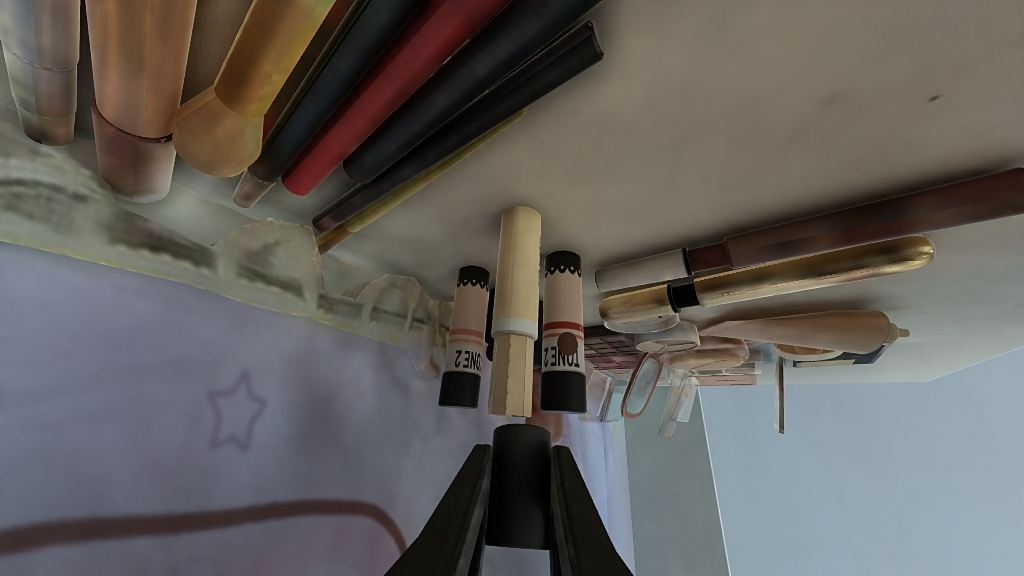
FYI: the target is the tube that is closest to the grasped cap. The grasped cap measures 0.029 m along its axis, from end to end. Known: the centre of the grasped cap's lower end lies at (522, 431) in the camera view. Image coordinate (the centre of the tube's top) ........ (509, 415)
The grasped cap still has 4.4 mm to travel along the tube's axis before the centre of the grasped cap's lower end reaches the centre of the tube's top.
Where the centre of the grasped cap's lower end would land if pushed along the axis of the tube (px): (523, 416)
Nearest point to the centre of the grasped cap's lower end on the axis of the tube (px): (508, 430)
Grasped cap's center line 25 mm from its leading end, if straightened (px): (518, 525)
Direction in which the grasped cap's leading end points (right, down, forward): [0.06, -0.78, 0.62]
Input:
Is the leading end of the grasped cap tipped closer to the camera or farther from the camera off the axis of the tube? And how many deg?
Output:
Farther, 14°
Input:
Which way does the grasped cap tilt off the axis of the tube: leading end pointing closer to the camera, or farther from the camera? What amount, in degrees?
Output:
Farther, 14°
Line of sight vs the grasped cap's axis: 76°
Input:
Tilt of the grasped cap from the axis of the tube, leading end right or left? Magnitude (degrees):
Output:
0°
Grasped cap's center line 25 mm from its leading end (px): (518, 528)
